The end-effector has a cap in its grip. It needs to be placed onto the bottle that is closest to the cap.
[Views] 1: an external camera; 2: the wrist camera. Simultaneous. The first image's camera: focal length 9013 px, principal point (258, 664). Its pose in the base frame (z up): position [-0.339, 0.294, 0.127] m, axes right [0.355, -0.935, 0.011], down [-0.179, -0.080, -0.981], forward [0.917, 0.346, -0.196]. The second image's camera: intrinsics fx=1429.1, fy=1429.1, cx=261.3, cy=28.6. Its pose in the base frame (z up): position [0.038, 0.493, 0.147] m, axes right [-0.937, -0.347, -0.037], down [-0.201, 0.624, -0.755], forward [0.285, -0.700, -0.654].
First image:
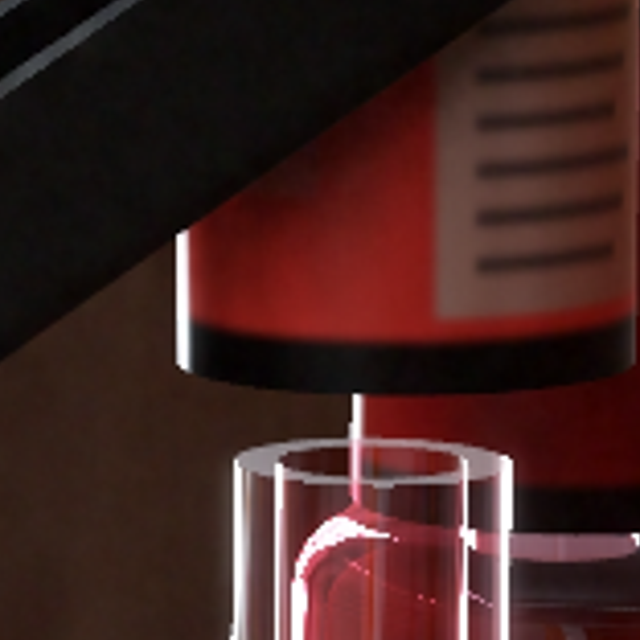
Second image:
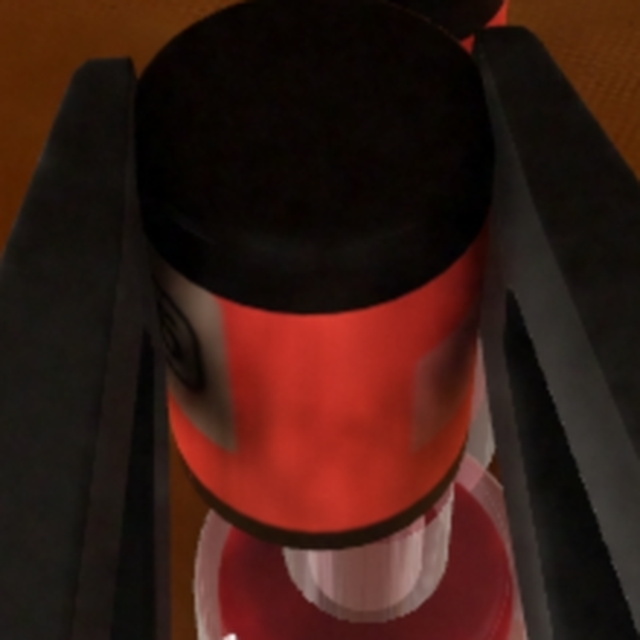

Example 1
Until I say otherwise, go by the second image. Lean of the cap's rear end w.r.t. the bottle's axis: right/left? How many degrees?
Left, 0.5 deg
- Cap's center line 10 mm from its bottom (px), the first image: (406, 150)
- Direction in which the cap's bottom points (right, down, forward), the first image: [0.01, 0.98, 0.19]
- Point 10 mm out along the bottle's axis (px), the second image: (368, 383)
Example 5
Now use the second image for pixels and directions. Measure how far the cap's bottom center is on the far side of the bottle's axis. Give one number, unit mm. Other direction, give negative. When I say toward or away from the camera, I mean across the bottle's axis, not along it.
1.4
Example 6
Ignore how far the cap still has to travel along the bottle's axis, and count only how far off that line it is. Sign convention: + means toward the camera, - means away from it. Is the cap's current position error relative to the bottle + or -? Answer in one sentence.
The error is -.
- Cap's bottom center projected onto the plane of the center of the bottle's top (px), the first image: (406, 449)
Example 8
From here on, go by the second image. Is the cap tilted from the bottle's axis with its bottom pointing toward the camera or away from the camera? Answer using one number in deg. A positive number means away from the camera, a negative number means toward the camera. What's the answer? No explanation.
1.0
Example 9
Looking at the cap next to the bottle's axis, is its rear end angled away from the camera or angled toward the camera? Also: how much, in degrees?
Toward, 1.0 deg
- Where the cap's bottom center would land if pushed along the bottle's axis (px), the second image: (320, 445)
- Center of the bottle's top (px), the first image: (372, 461)
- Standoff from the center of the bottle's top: 4.3 mm
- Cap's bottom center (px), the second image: (319, 412)
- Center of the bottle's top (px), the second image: (366, 463)
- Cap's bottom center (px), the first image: (407, 360)
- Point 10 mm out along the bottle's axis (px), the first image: (375, 251)
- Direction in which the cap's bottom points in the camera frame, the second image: [0.05, 0.74, 0.67]
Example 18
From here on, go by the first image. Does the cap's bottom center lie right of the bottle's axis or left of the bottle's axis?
Right
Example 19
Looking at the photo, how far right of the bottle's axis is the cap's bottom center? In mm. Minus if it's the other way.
1.6
